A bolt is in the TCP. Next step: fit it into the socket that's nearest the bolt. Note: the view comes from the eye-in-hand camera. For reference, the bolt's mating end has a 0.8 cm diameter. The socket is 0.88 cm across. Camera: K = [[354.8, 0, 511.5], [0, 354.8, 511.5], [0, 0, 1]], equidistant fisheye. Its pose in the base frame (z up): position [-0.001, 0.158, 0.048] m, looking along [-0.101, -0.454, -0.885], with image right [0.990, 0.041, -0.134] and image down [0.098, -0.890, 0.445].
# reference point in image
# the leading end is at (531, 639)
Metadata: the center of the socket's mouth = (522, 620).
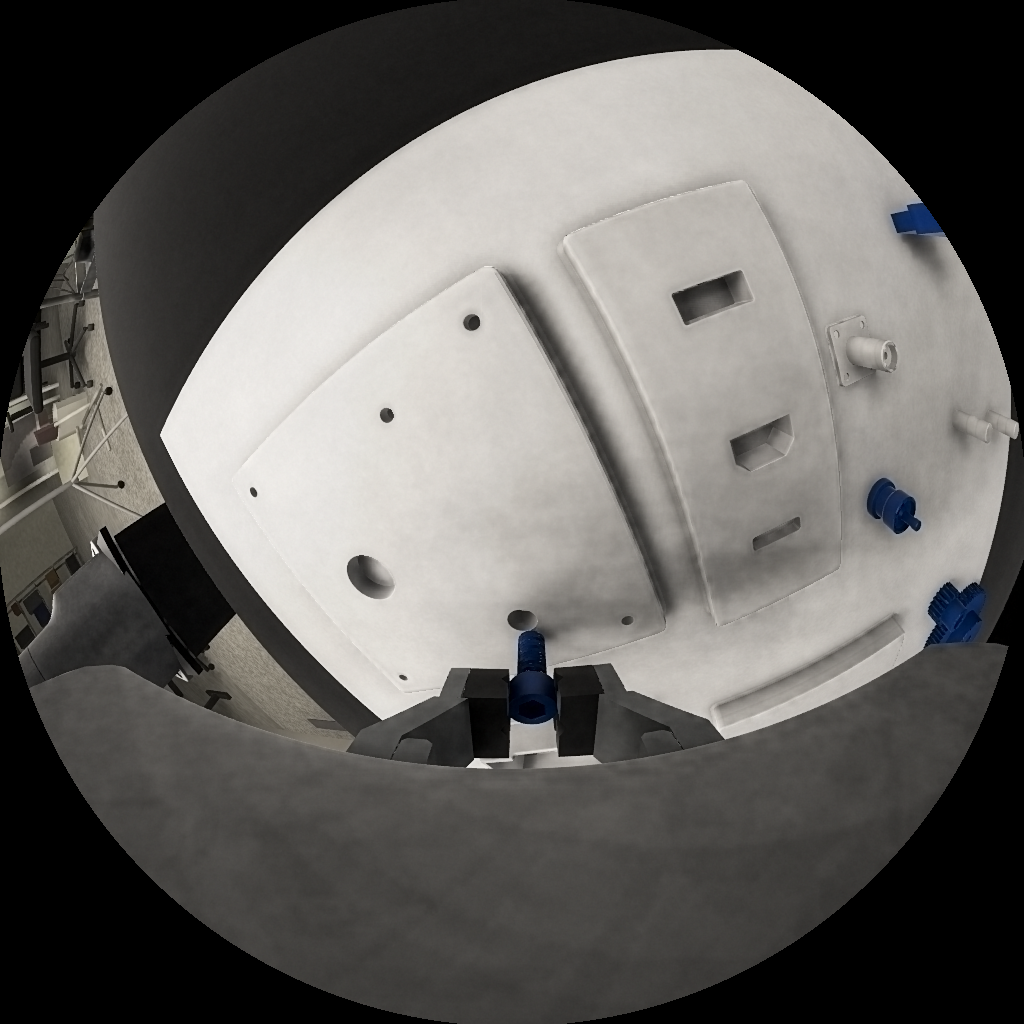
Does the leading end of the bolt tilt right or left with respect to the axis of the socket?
left

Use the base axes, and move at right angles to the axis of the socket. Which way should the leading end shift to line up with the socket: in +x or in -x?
-x

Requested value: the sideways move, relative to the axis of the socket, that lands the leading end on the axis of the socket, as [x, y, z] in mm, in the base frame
[-3.4, 5.2, 0.0]

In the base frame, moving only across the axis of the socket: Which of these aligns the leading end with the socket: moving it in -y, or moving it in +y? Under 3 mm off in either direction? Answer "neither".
+y

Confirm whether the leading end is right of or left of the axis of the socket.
right

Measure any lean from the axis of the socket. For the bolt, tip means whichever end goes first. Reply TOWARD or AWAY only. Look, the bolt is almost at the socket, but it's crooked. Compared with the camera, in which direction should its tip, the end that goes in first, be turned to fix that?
TOWARD

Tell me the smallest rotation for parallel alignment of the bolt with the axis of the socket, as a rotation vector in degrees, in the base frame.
[8, -5, 0]

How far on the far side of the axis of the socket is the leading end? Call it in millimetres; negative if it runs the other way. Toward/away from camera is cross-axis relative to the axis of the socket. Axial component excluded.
5.1

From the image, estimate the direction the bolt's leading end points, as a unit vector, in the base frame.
[-0.09, -0.15, -0.98]
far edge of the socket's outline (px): (521, 630)
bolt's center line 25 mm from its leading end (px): (532, 700)
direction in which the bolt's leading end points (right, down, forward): [0.03, -0.32, 0.95]
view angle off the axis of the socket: 44 deg
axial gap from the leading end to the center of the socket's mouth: 2.6 mm
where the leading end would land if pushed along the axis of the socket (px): (532, 633)
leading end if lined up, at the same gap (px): (521, 626)
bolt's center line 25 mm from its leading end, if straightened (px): (522, 707)
